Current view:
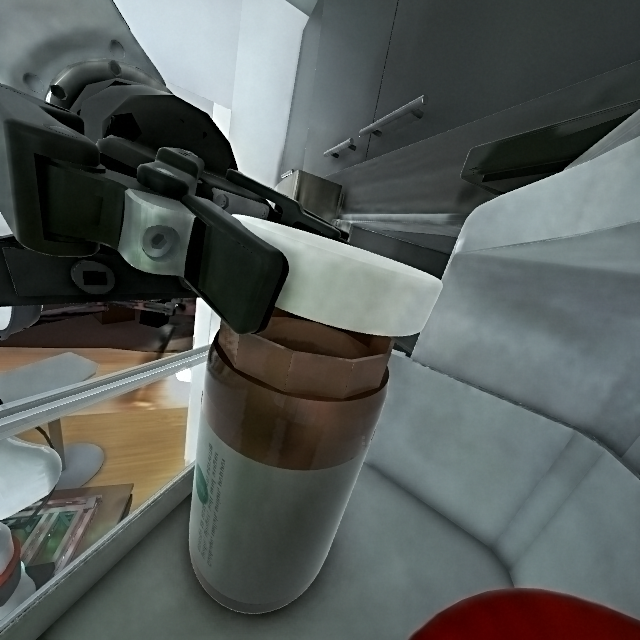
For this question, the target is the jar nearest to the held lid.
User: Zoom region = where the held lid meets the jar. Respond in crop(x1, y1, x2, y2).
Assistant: crop(170, 150, 490, 470)
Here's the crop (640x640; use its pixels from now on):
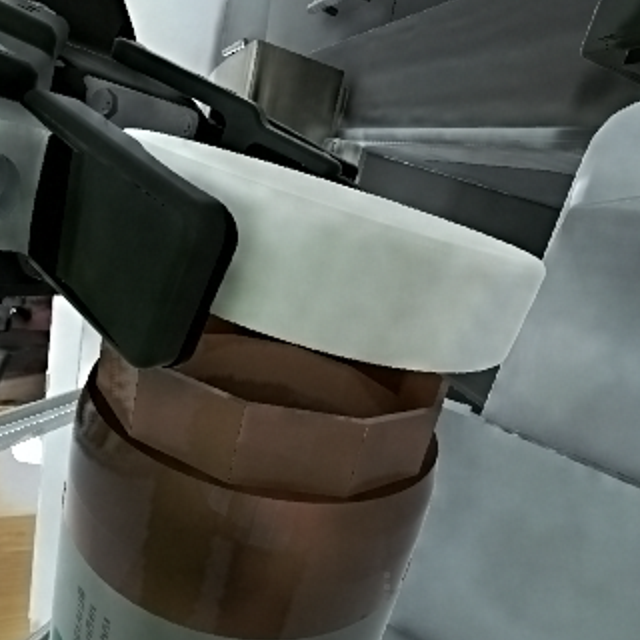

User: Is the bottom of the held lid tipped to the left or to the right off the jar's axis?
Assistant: left

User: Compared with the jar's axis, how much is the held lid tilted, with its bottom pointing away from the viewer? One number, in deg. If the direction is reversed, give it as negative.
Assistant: 2.8

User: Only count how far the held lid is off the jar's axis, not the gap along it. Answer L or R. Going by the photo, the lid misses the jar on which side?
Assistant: R

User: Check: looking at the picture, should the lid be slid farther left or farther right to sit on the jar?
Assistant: Farther left

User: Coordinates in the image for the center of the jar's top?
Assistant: (284, 335)

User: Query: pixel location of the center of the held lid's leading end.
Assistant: (310, 275)

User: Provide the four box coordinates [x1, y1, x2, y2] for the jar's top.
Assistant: [107, 285, 448, 422]

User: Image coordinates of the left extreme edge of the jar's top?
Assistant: (120, 295)

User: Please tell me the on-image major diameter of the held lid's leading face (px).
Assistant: 426

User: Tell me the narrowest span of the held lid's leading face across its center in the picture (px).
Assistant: 103

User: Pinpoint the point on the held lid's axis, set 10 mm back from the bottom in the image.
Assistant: (326, 224)

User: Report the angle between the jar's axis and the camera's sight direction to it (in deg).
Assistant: 72.3

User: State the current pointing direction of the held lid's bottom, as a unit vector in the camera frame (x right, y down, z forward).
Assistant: [-0.29, 0.89, 0.35]

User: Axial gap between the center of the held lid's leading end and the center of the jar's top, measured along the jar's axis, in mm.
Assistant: 13 mm

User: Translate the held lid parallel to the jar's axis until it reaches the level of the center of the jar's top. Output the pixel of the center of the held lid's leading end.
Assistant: (294, 340)
